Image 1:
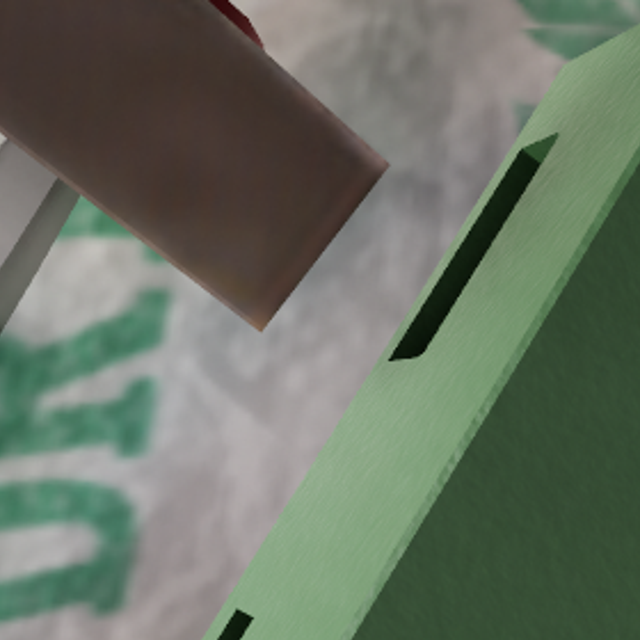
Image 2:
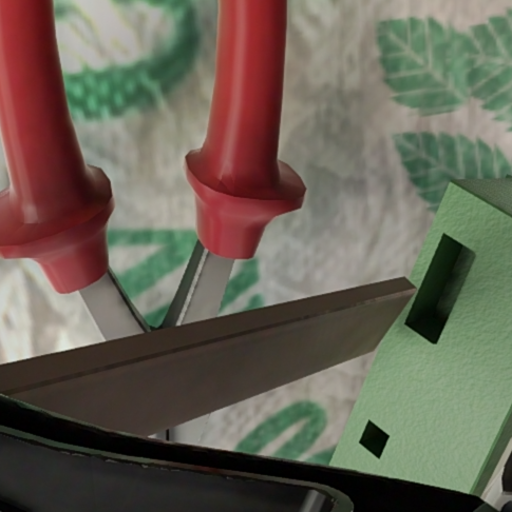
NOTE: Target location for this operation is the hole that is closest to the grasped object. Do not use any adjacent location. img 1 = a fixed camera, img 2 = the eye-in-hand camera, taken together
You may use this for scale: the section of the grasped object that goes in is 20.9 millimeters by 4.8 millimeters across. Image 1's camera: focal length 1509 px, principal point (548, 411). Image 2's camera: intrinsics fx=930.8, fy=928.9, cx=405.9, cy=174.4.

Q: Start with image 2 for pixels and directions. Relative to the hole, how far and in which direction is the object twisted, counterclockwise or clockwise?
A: It's twisted 11° clockwise.
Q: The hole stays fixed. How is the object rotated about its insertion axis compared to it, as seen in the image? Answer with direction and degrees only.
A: clockwise 11 degrees
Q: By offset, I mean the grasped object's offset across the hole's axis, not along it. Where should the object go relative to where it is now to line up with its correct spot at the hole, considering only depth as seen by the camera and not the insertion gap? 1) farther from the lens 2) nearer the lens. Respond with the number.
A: 2
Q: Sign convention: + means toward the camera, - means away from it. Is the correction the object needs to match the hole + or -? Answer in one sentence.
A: The correction is +.
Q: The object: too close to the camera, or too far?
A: Too far
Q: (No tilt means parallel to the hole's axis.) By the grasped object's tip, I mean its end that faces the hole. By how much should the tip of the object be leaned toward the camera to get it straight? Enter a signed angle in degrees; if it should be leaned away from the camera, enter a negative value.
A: 6°
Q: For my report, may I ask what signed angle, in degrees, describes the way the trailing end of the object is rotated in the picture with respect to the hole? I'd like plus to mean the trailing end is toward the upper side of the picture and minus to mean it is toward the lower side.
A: -2°
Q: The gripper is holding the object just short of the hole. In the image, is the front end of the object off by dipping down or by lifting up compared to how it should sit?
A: up
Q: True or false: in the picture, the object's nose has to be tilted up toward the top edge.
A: False
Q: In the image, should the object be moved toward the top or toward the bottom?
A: Top
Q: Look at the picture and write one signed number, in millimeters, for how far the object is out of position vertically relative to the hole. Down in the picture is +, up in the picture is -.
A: +3.3 mm
